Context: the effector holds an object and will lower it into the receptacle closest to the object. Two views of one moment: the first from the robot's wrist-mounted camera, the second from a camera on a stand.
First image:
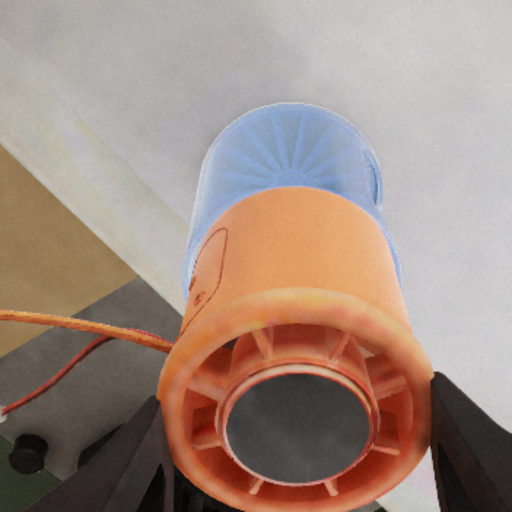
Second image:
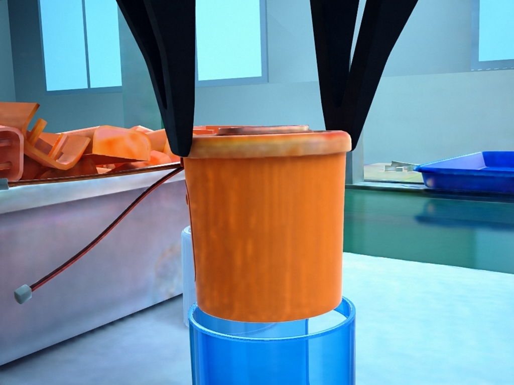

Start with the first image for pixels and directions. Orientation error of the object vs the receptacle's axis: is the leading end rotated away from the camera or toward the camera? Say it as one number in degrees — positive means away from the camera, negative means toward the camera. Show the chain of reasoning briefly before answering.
If it were straight, the object would be seen about 33° from end-on
It's seen about 32° from end-on
Its tail end leans 33 - 32 = 1° toward the camera, so its leading end points away from the camera
Answer: 1

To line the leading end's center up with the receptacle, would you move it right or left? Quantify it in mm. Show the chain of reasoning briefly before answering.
Leading end at (293, 274), receptacle at (291, 285)
Gap along the axis ≈ 1.7 mm
Pushed straight in, it lands at (293, 271)
Its miss has a component of 2.1 px right
Scale that way ≈ 3.95 px/mm
Offset = 2.1 / 3.95 = 0.5 mm
Answer: Left, 0.5 mm

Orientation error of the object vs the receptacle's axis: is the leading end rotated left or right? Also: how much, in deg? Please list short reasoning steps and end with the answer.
Leading end at (293, 274)
50 mm back along its center line: (296, 402)
If it were straight, that would be at (296, 406)
The difference has a component of 0.8 px right
At about 4.82 px/mm, that's 0.8 / 4.82 = 0.2 mm
Its tail end leans asin(0.2 / 50) = 0° that way
Answer: 0 degrees

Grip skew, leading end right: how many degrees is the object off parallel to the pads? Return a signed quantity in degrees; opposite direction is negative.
1

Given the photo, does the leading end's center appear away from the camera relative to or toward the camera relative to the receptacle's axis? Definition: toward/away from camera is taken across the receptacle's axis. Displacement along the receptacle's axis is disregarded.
Toward

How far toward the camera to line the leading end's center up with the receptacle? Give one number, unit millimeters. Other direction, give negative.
-4.2
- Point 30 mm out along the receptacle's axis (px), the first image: (292, 358)
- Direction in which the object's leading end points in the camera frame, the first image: [0.01, -0.56, 0.83]
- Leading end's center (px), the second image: (269, 299)
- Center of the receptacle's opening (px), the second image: (271, 308)
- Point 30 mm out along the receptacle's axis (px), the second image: (268, 220)
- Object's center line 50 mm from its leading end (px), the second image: (264, 154)
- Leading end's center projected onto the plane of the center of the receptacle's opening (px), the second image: (269, 304)

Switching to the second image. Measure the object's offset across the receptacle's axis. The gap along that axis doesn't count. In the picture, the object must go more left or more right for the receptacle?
More right

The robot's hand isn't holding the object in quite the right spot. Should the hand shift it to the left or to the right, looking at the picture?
It should shift it to the right.

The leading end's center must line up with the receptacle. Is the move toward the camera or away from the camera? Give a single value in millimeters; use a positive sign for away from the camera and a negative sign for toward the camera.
-4.2

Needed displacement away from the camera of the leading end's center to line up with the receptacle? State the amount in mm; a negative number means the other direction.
-4.2
